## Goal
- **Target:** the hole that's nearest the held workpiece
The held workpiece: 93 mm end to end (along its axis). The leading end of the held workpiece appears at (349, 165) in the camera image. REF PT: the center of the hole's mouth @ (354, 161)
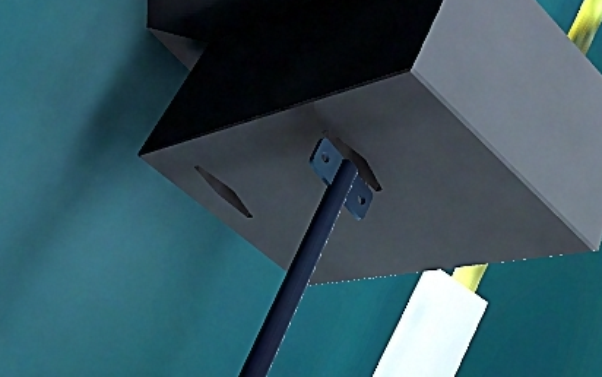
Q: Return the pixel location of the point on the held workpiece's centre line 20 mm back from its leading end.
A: (313, 242)
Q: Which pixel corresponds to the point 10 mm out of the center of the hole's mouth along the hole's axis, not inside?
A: (336, 199)
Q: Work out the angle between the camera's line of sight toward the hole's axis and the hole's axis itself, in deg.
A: 61
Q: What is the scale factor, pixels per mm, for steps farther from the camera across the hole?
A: 2.3
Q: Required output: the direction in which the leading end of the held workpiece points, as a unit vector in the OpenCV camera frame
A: [0.26, -0.63, 0.73]
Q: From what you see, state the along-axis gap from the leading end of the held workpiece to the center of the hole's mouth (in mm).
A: 5.4
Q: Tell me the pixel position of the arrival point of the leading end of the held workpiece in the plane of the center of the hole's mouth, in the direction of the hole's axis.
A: (358, 144)
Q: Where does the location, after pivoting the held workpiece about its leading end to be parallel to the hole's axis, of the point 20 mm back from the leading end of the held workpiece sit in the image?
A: (309, 248)
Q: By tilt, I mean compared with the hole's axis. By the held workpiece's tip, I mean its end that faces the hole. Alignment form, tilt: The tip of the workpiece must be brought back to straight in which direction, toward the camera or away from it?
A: The tip must be brought back 9° toward the camera.
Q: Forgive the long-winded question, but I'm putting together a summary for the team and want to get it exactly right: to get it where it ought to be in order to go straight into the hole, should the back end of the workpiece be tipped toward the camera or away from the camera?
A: Away
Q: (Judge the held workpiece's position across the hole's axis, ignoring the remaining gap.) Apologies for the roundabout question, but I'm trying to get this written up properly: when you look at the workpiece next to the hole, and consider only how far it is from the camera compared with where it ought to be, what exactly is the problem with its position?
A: It's too close to the camera
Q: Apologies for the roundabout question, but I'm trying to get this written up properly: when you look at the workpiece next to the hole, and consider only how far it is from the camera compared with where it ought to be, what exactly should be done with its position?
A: Move it farther from the camera
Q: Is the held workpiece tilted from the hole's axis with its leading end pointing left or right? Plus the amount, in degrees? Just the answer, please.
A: 1° left
